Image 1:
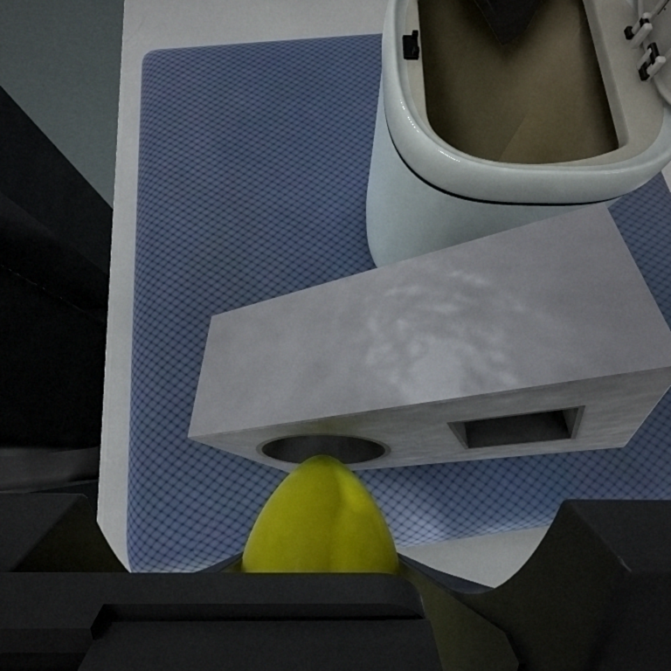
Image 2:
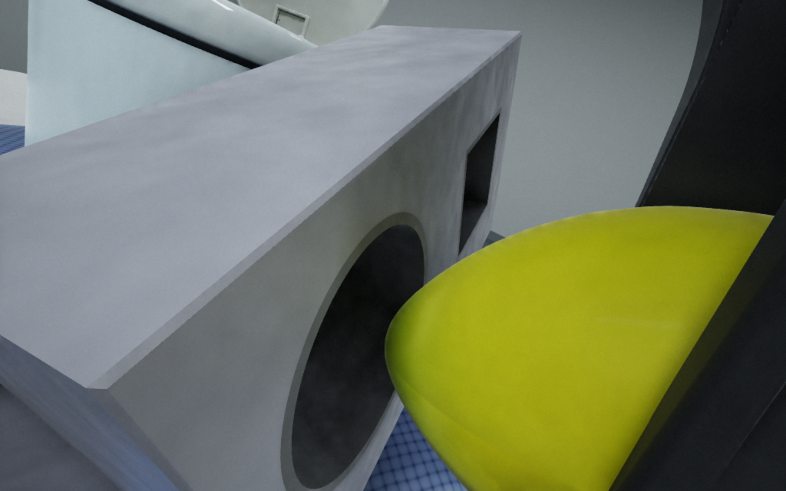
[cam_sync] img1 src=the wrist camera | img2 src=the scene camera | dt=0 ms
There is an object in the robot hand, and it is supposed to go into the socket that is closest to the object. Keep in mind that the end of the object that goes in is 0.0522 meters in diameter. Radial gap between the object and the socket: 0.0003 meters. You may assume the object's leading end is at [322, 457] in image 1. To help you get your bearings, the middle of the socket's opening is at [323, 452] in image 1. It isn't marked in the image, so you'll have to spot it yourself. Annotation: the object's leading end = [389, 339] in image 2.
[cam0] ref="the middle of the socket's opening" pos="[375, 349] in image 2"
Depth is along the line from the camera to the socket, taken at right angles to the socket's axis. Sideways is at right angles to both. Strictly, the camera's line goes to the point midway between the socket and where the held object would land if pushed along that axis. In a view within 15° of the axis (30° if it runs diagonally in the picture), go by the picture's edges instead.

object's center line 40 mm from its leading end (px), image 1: [319, 567]
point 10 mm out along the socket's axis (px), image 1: [323, 476]
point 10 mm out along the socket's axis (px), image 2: [420, 367]
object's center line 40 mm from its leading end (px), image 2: [619, 383]
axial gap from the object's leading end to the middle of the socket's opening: 2.8 mm
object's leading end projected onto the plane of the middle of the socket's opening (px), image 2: [377, 334]
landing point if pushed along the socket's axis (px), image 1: [322, 450]
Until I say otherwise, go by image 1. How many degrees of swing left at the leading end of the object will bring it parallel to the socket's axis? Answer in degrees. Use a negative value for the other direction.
0.3
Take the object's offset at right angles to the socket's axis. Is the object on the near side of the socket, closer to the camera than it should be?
Yes
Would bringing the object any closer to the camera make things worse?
Yes
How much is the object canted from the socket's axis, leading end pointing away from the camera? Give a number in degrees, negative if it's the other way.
9.8
